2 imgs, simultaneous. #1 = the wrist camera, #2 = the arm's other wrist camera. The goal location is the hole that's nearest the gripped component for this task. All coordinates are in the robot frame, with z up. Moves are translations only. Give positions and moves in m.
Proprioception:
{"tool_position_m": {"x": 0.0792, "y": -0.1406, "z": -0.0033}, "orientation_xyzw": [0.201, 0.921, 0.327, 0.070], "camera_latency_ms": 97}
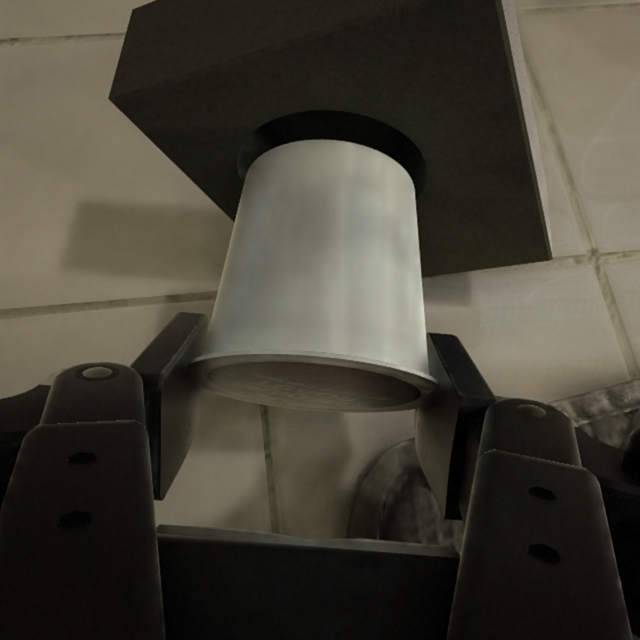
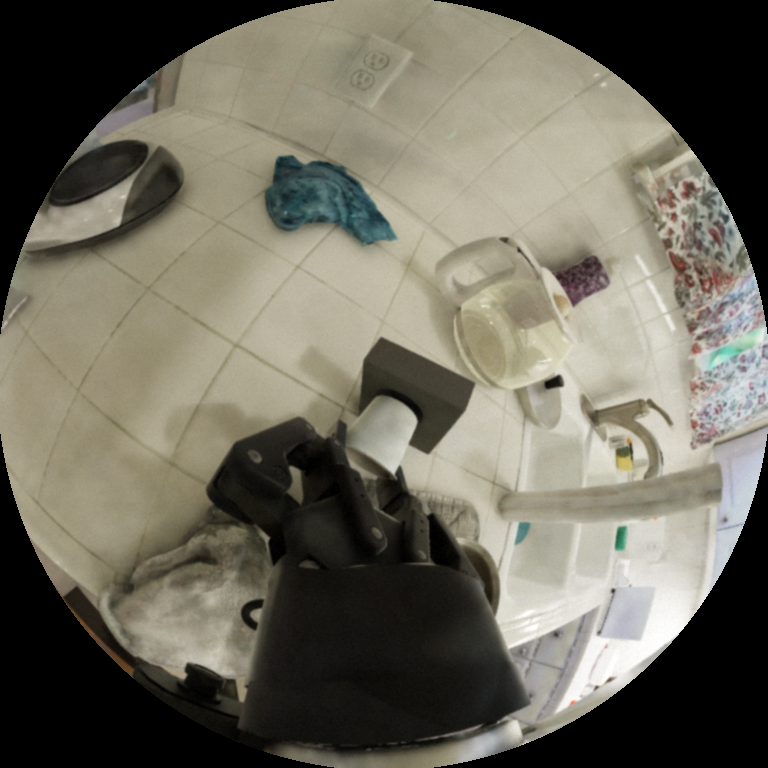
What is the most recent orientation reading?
[0.201, 0.921, 0.327, 0.070]
